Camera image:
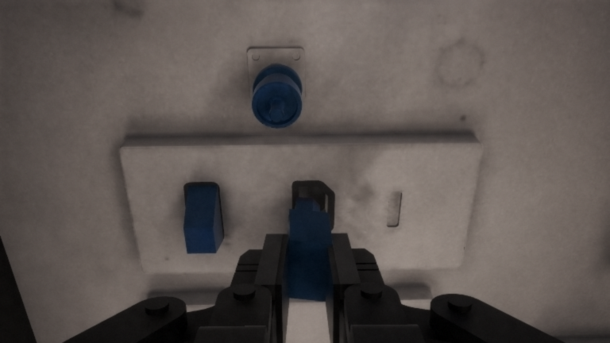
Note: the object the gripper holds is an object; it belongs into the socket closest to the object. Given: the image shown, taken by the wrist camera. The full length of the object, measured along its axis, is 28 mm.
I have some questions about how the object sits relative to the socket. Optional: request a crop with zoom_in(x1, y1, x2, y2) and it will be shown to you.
zoom_in(260, 170, 400, 310)
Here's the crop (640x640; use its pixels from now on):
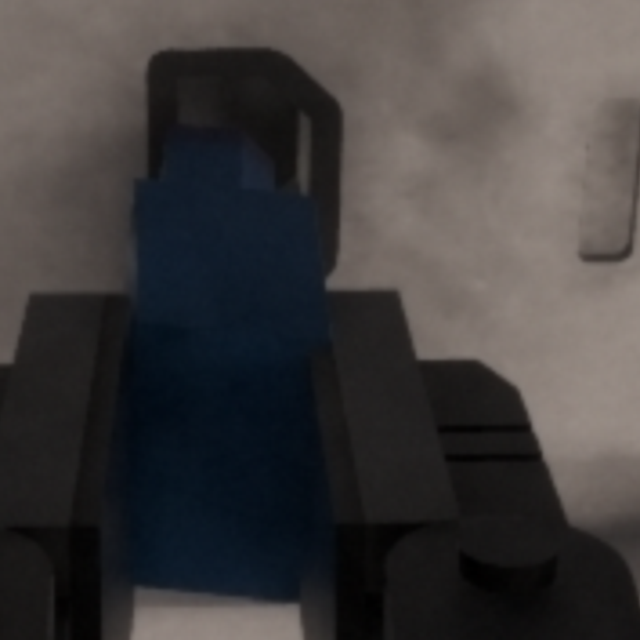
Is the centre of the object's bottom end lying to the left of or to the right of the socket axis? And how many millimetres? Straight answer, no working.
left, 3 mm
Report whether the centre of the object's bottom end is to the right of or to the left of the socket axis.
left
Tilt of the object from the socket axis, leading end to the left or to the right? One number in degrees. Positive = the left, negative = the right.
-1.4
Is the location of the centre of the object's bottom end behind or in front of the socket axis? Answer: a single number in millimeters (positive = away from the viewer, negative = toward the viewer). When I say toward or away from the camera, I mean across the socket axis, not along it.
2
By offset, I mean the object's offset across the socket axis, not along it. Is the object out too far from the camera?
Yes
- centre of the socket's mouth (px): (244, 188)
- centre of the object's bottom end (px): (210, 229)
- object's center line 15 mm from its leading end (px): (212, 349)
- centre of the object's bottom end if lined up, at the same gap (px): (246, 206)
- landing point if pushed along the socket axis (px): (209, 210)
